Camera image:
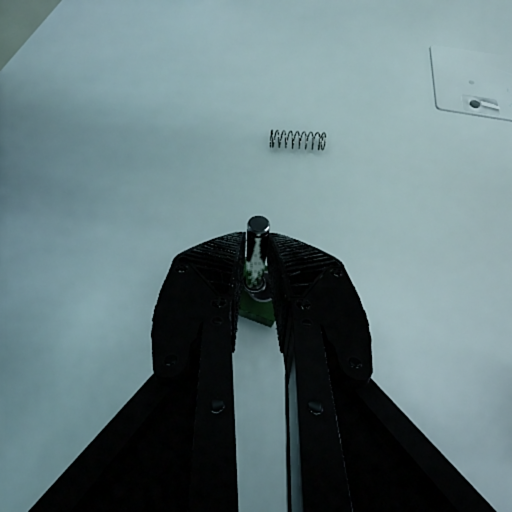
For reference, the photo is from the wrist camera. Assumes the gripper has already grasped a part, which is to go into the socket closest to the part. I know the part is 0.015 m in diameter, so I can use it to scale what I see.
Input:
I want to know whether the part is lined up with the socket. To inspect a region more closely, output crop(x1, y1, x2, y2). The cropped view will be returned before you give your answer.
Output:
crop(200, 240, 300, 340)
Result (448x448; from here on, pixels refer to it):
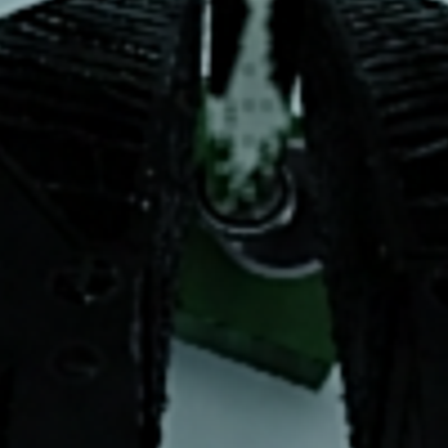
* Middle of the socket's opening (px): (282, 206)
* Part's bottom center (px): (242, 196)
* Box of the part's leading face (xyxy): [190, 151, 295, 243]
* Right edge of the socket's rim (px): (345, 215)
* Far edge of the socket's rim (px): (290, 146)
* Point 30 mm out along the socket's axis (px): (296, 136)
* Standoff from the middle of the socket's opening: 3.5 mm
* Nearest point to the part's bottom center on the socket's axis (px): (283, 199)
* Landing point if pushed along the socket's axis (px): (242, 203)

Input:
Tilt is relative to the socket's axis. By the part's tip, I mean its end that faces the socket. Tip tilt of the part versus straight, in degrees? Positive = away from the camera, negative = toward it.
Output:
-12°

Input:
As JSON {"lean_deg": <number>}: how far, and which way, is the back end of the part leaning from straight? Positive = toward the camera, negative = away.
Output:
{"lean_deg": -12}

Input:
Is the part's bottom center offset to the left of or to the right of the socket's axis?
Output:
Left

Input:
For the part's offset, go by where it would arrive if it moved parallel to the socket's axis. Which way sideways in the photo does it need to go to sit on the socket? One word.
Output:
right
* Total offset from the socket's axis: 5.9 mm
